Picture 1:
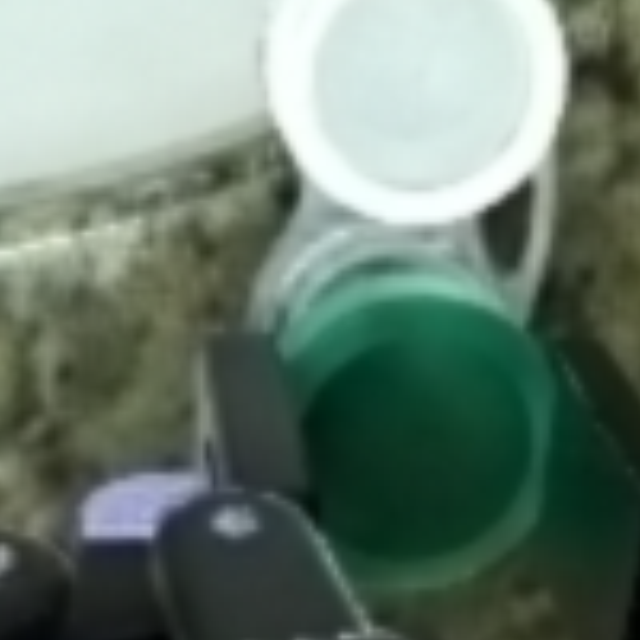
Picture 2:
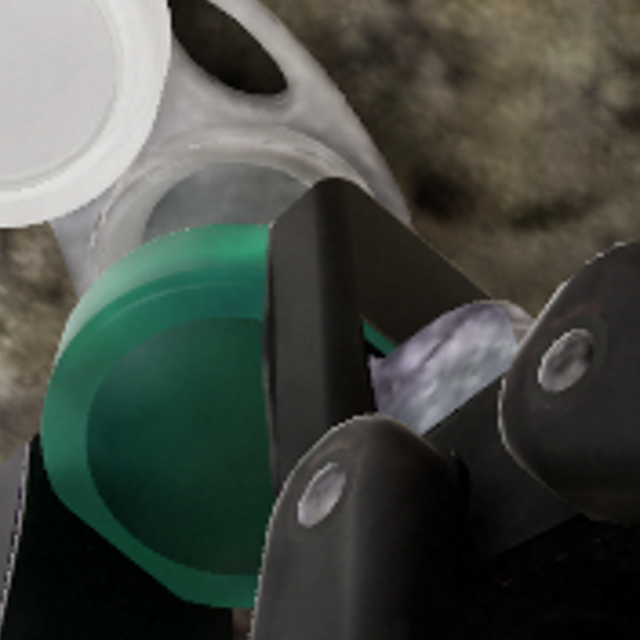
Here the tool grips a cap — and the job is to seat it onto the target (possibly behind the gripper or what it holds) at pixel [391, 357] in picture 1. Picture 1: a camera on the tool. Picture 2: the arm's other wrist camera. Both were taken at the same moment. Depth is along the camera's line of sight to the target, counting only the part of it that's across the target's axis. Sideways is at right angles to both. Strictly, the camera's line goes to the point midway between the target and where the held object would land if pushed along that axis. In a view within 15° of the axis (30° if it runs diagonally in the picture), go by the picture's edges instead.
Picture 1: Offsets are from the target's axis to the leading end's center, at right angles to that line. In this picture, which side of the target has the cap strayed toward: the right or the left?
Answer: It has strayed toward the left.
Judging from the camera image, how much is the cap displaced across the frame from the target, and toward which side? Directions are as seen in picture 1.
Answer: 2.2 mm toward the left
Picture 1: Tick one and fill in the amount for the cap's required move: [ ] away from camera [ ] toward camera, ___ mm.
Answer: Toward camera, 1.5 mm
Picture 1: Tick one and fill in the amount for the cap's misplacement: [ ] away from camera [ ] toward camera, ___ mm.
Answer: Away from camera, 1.5 mm
